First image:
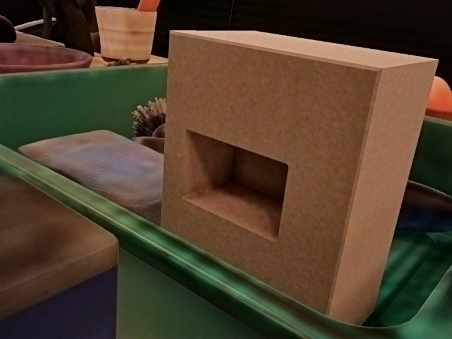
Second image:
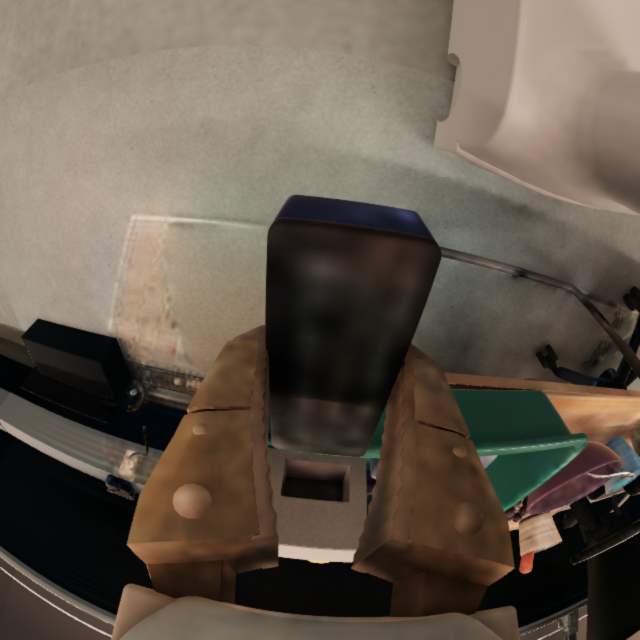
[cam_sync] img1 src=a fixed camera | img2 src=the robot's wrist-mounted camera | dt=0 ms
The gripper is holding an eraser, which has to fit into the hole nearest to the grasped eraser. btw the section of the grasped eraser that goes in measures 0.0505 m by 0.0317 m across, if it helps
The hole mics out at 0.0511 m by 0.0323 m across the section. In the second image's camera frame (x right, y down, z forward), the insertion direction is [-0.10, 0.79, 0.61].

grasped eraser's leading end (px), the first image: (66, 254)
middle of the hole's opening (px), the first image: (229, 183)
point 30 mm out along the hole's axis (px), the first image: (175, 204)
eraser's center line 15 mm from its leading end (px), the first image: (11, 276)
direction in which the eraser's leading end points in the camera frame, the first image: [0.64, -0.22, 0.74]
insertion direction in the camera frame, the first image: [0.64, -0.22, 0.74]
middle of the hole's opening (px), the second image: (316, 480)
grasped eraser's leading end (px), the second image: (319, 430)
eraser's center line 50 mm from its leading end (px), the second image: (330, 371)
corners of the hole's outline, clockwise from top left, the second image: (285, 458), (350, 465), (349, 502), (280, 495)
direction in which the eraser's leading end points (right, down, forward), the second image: [-0.10, 0.78, 0.61]
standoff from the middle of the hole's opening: 75.7 mm
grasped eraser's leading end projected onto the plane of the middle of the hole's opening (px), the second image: (310, 481)
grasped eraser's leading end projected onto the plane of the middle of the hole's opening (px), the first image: (238, 184)
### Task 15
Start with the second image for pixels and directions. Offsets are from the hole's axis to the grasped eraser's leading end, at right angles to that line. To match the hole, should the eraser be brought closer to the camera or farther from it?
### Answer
Farther
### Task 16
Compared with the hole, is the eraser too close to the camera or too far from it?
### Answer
Too close
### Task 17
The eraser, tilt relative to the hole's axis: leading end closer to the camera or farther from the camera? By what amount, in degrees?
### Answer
farther, 0.5 degrees
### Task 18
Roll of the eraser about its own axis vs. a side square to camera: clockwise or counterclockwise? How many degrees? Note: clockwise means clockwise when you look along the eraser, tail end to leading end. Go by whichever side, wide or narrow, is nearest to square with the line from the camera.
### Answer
counterclockwise, 4.8 degrees
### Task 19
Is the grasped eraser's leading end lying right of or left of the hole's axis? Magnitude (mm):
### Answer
left, 4.5 mm
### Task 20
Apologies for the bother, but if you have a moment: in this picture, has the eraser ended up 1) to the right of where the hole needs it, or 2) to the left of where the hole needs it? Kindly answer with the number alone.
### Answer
2
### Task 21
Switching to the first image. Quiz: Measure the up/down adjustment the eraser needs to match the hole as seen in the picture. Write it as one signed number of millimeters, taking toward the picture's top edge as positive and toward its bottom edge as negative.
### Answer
+1.7 mm
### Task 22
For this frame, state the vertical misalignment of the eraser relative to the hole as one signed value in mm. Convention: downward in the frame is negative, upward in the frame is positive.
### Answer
-1.7 mm
